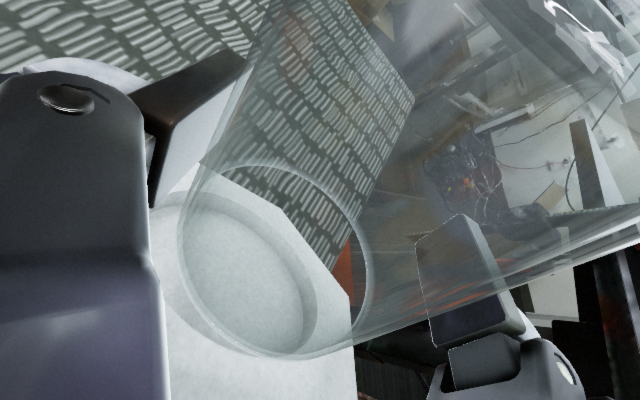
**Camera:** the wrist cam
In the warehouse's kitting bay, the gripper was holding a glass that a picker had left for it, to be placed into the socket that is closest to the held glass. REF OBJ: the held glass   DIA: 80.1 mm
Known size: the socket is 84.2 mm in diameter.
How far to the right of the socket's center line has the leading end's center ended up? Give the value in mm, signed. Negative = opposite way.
8.7
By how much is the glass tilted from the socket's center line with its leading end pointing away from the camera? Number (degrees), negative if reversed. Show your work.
If it were straight, the glass would be seen about 65° from end-on
It's seen about 39° from end-on
Its back end leans 65 - 39 = 26° nearer to the camera, so its leading end points further from the camera
So: 26
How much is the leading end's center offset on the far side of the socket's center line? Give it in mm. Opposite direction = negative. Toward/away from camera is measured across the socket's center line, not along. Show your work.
Leading end at x=289, y=243, socket at x=246, y=258
Gap along the axis ≈ 22.2 mm
Pushed straight in, it lands at x=254, y=278
Its miss has a component of 8.8 px nearer to the camera
Scale that way ≈ 1.4 px/mm
Offset = 8.8 / 1.4 = 6.3 mm
So: -6.3
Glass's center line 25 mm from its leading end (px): x=324, y=209
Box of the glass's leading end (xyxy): [175, 163, 368, 361]
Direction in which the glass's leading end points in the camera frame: [-0.54, 0.55, 0.64]
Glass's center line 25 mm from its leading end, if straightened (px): x=333, y=198
